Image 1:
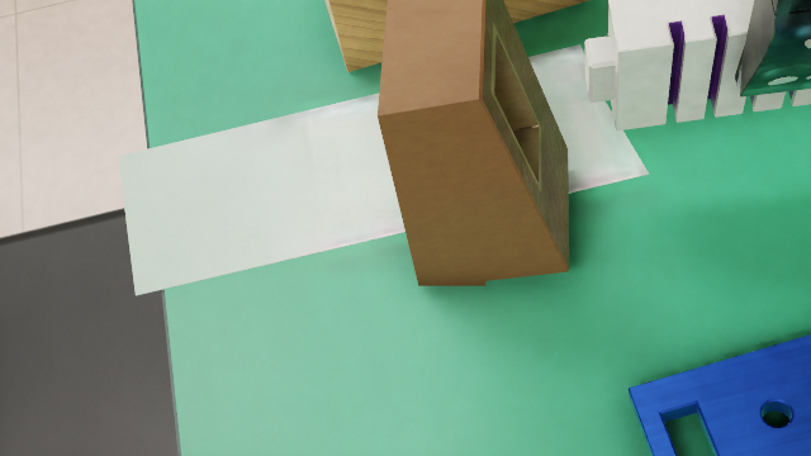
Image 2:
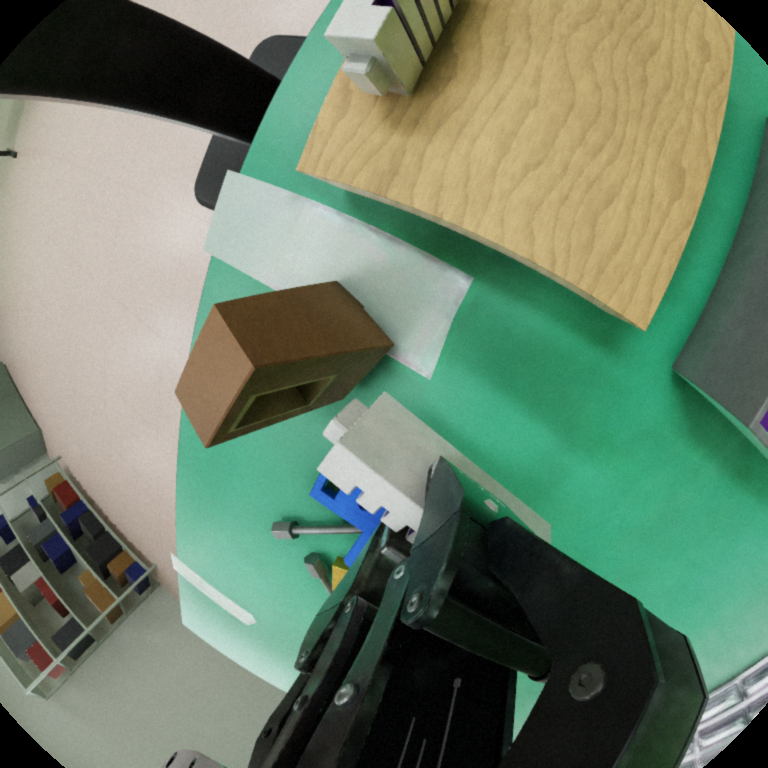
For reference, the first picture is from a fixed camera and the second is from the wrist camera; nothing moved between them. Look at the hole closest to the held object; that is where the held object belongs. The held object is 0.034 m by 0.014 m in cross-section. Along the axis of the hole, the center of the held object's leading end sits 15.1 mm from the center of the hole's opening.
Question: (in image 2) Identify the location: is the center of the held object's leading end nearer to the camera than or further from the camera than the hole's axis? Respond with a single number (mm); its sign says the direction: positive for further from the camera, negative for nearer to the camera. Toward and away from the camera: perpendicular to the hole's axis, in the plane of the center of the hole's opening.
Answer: -4

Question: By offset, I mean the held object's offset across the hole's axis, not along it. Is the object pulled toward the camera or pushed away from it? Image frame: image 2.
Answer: pulled
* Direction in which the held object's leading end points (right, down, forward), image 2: [-0.78, -0.63, 0.06]
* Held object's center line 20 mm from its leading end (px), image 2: (389, 456)
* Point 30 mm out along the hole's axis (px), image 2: (341, 475)

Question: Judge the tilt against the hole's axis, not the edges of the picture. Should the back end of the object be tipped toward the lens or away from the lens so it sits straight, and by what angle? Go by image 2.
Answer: Toward the lens, 4.4°

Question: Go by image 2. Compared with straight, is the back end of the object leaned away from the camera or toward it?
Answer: Away from the camera

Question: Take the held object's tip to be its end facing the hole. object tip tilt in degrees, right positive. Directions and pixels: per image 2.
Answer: -12.7

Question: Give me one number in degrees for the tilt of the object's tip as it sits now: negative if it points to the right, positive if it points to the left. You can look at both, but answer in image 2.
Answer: +12.7°
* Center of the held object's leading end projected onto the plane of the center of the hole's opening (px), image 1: (523, 82)
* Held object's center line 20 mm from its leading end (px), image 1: (675, 59)
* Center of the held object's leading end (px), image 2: (338, 415)
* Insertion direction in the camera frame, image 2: [-0.63, -0.76, 0.19]
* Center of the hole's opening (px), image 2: (286, 401)
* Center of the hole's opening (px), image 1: (518, 111)
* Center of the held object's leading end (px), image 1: (586, 71)
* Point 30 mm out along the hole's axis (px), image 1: (651, 89)

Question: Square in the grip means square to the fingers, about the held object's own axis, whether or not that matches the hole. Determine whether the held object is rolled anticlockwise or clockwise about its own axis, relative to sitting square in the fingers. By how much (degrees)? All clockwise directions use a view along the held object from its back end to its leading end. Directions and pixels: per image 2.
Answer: 8.0 deg anticlockwise
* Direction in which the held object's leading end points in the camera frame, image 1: [-0.99, 0.13, 0.10]

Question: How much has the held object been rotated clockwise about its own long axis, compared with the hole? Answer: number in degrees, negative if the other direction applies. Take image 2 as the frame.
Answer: -5.3
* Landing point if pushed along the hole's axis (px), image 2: (310, 378)
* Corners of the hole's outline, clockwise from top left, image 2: (256, 396), (332, 376), (308, 404), (234, 429)

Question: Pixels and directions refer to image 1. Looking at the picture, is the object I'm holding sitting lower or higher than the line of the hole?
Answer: higher

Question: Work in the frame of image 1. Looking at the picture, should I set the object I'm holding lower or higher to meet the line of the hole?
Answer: lower
